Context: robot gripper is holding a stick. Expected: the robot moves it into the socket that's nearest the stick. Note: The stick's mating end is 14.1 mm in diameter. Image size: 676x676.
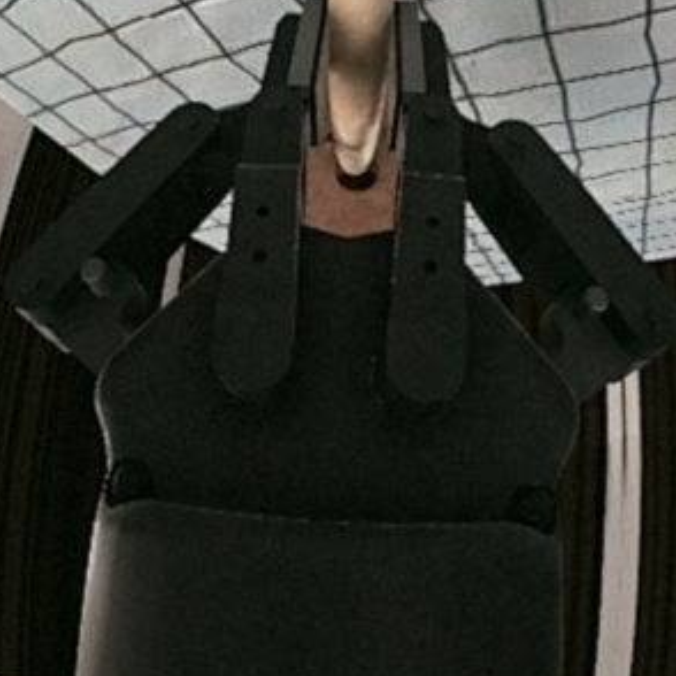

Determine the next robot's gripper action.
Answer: Swing the stick's tail end 4° toward the viewer, pivoting on its leading end. Shift the stick 2 mm toward the viewer. Then push it straight in.
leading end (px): [354, 162]
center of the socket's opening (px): [356, 171]
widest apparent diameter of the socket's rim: 45 px
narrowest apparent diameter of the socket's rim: 40 px
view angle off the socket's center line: 27°
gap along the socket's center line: 2 mm
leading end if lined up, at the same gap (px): [356, 168]
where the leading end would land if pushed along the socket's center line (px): [354, 165]
